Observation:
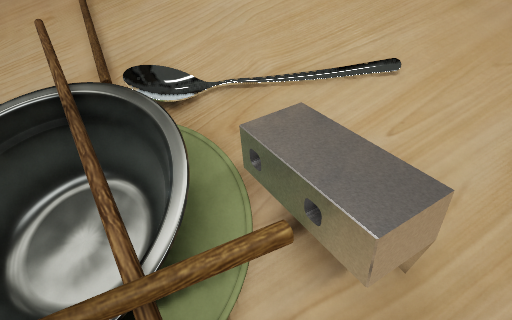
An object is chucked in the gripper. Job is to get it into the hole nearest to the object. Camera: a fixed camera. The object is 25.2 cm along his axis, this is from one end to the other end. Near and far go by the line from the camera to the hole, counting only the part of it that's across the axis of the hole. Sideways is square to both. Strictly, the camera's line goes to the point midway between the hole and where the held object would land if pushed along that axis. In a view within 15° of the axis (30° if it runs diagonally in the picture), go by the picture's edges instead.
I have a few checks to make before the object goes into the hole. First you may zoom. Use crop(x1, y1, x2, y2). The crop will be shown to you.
crop(180, 150, 350, 320)
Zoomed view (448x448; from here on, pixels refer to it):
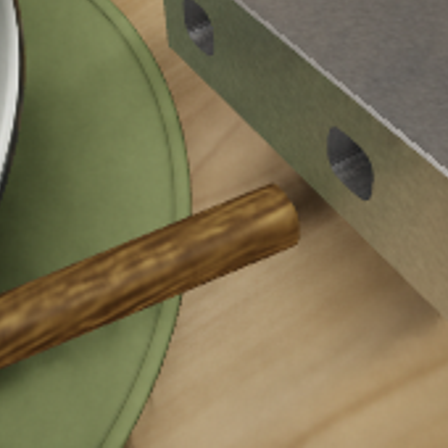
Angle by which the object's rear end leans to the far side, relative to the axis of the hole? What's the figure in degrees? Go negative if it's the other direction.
4
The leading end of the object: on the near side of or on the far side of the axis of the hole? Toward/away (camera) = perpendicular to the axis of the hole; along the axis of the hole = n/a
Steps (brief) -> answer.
Leading end at [287, 212], hole at [349, 164]
Gap along the axis ≈ 11.8 mm
Pushed straight in, it lands at [361, 172]
Its miss has a component of 5.9 px to the near side
Scale that way ≈ 3.58 px/mm
Offset = 5.9 / 3.58 = 1.6 mm
=> near side
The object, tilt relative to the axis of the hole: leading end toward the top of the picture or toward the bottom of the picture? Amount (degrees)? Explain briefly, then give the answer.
Leading end at [287, 212]
30 mm back along its center line: [59, 306]
If it were straight, that would be at [71, 330]
The difference has a component of 26.6 px toward the top of the picture
At about 9.03 px/mm, that's 26.6 / 9.03 = 2.9 mm
Its rear end leans asin(2.9 / 30) = 6° that way, so its leading end points toward the bottom of the picture
=> 6° down
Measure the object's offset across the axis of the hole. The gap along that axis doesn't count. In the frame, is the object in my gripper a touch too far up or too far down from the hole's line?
down
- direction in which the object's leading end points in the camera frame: [0.91, -0.30, 0.30]
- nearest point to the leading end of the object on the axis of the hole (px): [277, 202]
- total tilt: 7°
